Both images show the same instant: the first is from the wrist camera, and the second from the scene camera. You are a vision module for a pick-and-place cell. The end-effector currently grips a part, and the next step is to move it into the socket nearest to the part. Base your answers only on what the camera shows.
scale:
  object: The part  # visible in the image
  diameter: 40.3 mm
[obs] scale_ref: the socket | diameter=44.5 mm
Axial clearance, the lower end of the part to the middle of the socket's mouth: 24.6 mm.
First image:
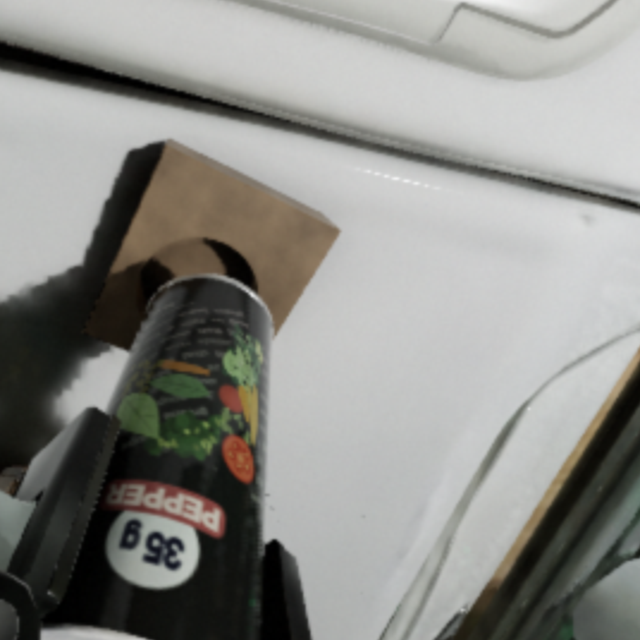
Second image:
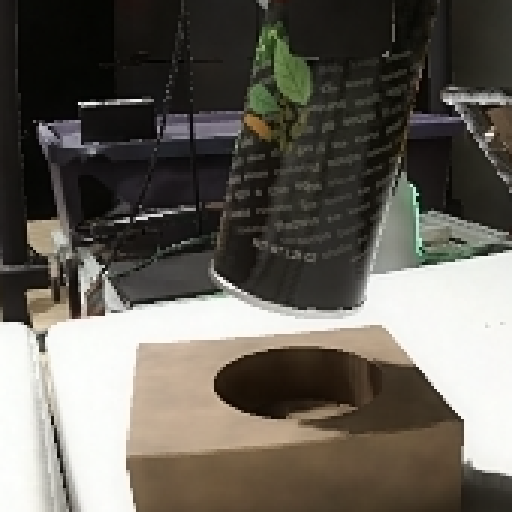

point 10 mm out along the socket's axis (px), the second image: [297, 344]
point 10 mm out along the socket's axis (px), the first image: [196, 308]
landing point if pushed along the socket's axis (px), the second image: [290, 375]
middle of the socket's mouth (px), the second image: [298, 379]
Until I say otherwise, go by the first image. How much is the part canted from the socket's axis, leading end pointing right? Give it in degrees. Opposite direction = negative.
9.8
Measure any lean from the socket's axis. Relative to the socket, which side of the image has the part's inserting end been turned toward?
Right
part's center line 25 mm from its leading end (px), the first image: [195, 383]
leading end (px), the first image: [208, 327]
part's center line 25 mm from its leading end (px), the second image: [308, 193]
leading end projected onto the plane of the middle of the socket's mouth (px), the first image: [206, 296]
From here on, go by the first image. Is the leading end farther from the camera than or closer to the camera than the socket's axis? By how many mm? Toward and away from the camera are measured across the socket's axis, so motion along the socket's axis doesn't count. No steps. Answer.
0.0 mm
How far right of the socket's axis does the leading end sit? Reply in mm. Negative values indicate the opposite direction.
3.4
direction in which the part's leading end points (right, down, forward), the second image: [-0.23, 0.96, 0.12]
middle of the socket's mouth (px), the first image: [196, 296]
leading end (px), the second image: [287, 287]
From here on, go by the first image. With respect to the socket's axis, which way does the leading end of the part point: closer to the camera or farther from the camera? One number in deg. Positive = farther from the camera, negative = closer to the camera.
-9.8
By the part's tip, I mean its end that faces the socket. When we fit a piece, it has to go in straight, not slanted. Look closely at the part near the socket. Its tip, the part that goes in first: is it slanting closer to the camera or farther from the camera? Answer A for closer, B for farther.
A
